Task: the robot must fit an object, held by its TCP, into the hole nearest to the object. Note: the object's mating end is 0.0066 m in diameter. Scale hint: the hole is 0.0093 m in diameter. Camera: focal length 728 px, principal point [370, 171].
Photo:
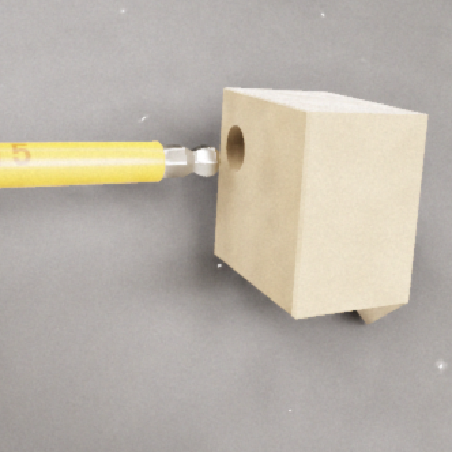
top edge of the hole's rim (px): [235, 124]
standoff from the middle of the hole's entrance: 2 mm
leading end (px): [215, 160]
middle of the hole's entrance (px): [235, 148]
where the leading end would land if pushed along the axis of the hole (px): [227, 160]
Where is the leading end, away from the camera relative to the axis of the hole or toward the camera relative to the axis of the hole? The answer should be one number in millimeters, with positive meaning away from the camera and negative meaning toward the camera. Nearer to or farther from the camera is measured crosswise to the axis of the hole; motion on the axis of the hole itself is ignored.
4
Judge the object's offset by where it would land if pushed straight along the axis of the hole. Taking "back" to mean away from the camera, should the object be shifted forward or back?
forward
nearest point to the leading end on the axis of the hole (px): [223, 148]
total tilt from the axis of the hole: 1.2°
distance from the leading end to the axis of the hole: 5 mm
